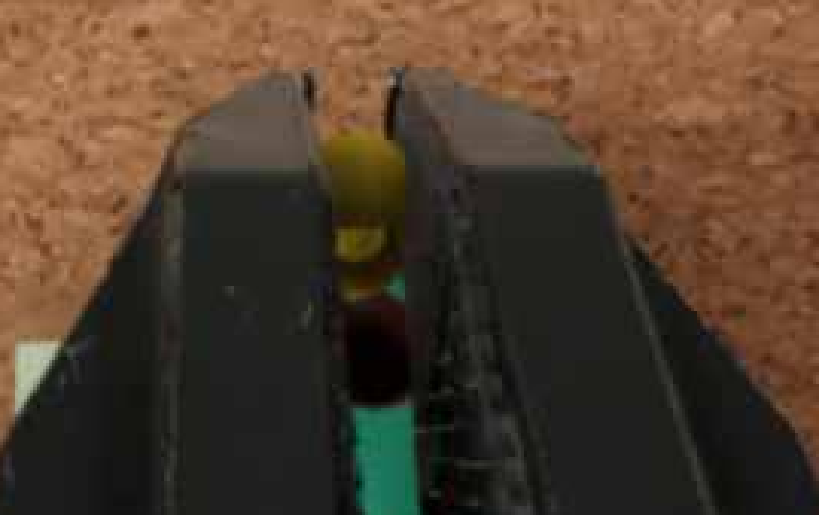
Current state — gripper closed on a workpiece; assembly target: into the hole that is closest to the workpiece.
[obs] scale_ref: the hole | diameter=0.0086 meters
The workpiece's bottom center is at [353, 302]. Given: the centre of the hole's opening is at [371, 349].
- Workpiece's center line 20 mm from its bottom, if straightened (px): [356, 246]
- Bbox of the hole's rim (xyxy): [319, 296, 424, 404]

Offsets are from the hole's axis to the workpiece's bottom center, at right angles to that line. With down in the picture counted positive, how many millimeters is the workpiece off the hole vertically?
-2.9 mm

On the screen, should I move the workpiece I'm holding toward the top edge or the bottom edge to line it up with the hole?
bottom
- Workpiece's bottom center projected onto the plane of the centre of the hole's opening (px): [353, 314]
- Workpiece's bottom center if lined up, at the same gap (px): [373, 339]
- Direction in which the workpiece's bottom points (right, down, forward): [0.04, 0.56, 0.83]

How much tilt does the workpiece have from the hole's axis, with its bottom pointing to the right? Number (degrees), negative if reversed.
-1
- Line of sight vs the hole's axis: 9 deg
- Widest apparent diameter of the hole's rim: 109 px
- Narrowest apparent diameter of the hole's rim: 104 px

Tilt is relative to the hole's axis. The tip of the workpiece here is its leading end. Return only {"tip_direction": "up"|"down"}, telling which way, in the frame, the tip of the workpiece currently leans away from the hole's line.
{"tip_direction": "down"}
